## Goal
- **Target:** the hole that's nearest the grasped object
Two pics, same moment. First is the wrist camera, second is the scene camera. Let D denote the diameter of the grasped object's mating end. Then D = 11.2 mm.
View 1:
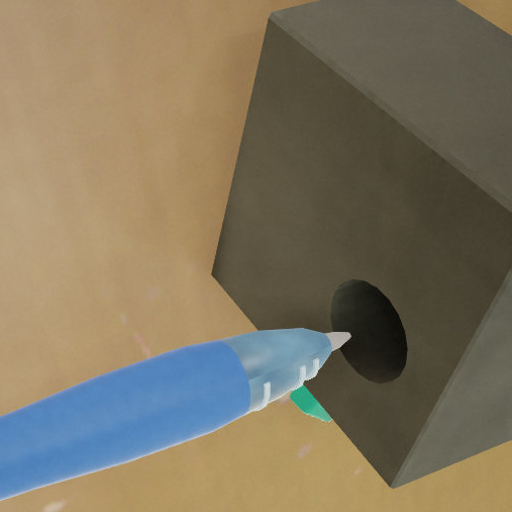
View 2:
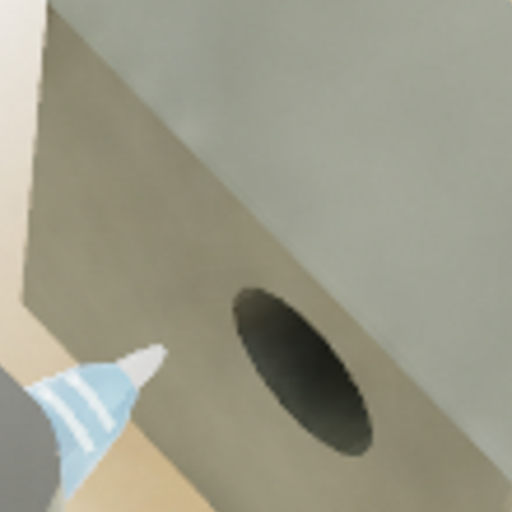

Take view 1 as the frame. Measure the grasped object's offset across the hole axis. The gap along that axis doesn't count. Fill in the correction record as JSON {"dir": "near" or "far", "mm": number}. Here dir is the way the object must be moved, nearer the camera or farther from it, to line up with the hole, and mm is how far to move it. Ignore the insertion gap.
{"dir": "far", "mm": 8}
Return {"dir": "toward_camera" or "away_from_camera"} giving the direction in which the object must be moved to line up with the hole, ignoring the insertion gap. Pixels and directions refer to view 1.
{"dir": "away_from_camera"}
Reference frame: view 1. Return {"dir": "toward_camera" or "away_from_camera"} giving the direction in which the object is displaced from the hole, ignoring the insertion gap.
{"dir": "toward_camera"}
